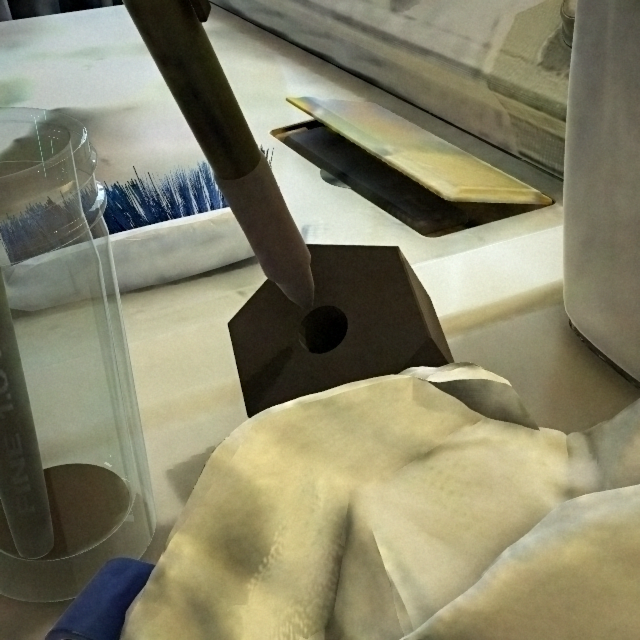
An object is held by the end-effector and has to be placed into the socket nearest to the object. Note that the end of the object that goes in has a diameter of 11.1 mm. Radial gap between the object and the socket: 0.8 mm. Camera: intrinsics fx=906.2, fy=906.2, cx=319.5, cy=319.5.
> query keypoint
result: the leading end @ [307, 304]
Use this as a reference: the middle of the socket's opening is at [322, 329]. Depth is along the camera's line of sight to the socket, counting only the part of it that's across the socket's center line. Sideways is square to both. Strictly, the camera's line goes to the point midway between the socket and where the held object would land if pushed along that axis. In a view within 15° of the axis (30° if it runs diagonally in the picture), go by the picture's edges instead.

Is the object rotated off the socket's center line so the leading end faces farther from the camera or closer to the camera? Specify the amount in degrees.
3° closer
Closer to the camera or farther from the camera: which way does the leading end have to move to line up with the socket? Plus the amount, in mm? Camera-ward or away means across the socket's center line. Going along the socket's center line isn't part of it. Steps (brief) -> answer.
Leading end at [307, 304], socket at [322, 329]
Gap along the axis ≈ 5.9 mm
Pushed straight in, it lands at [317, 316]
Its miss has a component of 13.6 px farther from the camera
Scale that way ≈ 3.38 px/mm
Offset = 13.6 / 3.38 = 4.0 mm
Answer: 4.0 mm closer
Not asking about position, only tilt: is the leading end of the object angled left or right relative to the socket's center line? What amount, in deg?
10° left
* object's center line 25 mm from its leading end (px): [274, 237]
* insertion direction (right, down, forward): [0.38, 0.44, 0.81]
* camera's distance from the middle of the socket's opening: 21.6 cm
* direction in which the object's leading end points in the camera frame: [0.28, 0.57, 0.77]
